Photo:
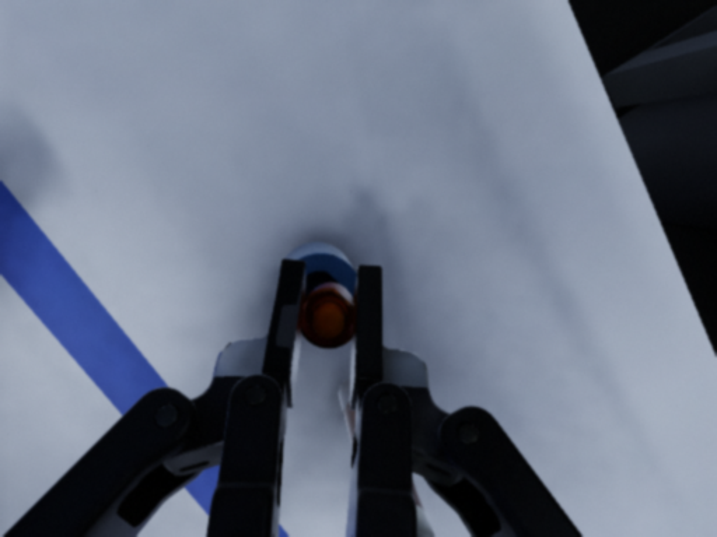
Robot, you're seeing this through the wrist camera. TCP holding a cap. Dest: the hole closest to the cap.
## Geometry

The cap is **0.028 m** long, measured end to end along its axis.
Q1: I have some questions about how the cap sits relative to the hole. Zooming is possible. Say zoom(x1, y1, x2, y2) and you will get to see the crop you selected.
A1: zoom(240, 200, 390, 350)
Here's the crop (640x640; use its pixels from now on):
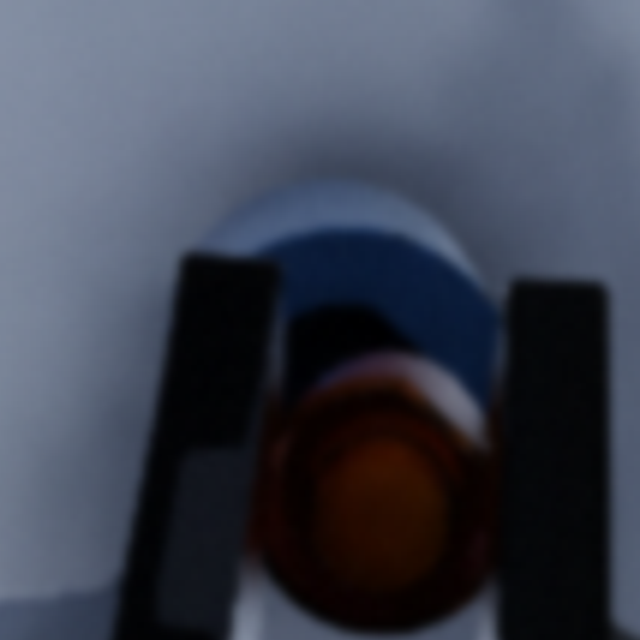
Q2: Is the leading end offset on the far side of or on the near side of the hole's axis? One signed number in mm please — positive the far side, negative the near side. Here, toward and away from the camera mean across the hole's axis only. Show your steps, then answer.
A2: Leading end at [388, 441], hole at [344, 405]
Gap along the axis ≈ 21.6 mm
Pushed straight in, it lands at [367, 375]
Its miss has a component of 22.3 px to the near side
Scale that way ≈ 10.59 px/mm
Offset = 22.3 / 10.59 = 2.1 mm
So: -2.1
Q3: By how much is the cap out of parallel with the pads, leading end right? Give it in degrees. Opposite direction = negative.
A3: 1
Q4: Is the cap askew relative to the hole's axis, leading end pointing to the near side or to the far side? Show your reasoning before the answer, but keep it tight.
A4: Leading end at [388, 441]
20 mm back along its center line: [383, 497]
If it were straight, that would be at [414, 520]
The difference has a component of 29.8 px to the near side
At about 13.33 px/mm, that's 29.8 / 13.33 = 2.2 mm
Its rear end leans asin(2.2 / 20) = 6° that way, so its leading end points to the far side
So: far side
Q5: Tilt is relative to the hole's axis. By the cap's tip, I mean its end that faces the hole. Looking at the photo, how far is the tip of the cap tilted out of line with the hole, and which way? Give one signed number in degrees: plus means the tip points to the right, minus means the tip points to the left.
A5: 5°
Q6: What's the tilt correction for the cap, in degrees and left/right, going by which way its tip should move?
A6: 5° left
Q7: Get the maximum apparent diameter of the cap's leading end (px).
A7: 187 px
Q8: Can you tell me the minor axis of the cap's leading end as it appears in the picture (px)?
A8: 182 px
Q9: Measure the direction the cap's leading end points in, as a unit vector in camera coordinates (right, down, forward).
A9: [-0.04, -0.13, 0.99]
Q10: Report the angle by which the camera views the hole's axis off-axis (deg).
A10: 16°
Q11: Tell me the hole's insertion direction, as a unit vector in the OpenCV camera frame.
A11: [-0.15, -0.21, 0.97]
